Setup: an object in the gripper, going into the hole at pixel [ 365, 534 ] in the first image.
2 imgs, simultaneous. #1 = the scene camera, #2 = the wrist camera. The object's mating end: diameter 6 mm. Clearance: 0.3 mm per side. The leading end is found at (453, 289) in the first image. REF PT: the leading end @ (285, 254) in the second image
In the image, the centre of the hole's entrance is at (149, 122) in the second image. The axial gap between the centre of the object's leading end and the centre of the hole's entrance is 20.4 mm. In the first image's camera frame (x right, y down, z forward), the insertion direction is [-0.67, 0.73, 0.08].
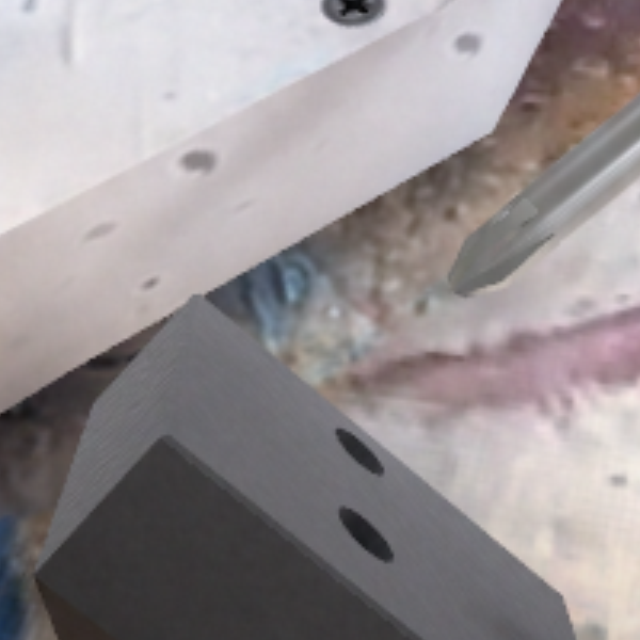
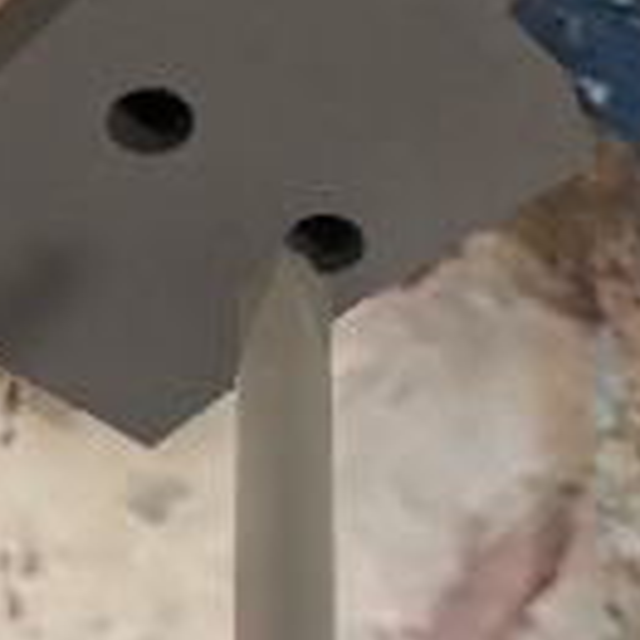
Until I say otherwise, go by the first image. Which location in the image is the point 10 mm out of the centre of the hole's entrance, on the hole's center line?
(442, 452)
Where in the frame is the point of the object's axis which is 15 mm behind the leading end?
(581, 184)
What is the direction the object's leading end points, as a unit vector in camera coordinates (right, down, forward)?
[-0.77, 0.62, -0.12]
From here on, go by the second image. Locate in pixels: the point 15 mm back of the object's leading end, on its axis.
(284, 433)
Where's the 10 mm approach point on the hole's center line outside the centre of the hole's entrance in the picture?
(142, 188)
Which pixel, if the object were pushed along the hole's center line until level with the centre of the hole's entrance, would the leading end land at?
(283, 109)
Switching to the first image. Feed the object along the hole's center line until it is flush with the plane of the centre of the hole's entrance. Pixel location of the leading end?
(301, 453)
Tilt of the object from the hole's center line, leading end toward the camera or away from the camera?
toward
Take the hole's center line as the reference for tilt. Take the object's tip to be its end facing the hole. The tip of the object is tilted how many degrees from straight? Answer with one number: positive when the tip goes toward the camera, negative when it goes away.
+13°
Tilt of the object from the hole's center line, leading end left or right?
left
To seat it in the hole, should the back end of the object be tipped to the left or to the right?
left
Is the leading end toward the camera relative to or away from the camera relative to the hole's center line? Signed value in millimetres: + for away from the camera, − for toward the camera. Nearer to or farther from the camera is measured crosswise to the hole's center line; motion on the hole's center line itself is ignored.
+3.8
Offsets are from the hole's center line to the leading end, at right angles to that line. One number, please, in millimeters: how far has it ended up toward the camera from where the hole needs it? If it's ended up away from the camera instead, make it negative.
-3.8 mm
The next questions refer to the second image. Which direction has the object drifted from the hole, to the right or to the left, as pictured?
It has drifted to the right.
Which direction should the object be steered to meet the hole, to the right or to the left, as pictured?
It should be steered to the left.
